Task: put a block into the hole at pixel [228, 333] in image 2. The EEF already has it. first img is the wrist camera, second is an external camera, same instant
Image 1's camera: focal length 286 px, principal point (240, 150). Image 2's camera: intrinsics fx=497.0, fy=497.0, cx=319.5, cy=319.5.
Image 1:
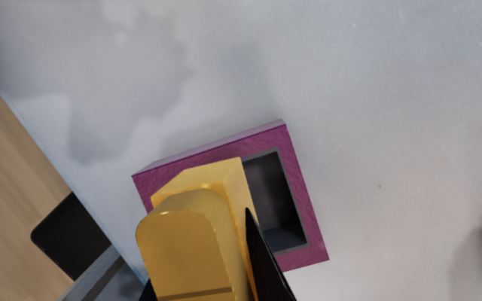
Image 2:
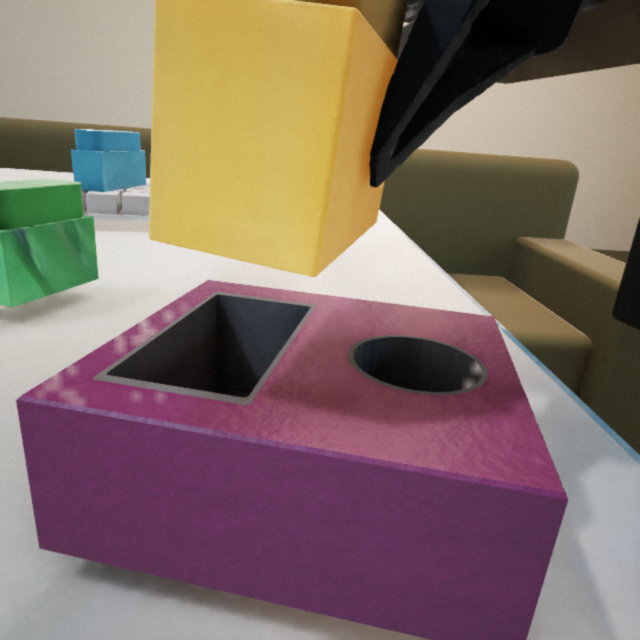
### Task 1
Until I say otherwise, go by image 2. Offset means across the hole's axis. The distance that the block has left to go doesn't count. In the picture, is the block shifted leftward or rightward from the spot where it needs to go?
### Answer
It's shifted rightward.

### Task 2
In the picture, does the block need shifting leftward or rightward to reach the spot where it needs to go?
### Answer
It needs shifting leftward.

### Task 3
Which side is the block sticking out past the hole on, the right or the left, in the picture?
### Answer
right

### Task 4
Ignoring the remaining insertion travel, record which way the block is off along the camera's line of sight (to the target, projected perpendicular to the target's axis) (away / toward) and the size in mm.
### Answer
Toward, 17.6 mm

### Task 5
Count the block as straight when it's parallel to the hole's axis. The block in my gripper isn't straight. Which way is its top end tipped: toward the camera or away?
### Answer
Toward the camera.

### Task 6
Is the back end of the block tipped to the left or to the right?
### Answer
right

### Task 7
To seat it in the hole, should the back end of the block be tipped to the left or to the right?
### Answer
left

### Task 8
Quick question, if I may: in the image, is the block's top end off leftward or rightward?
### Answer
It is off 4° rightward.
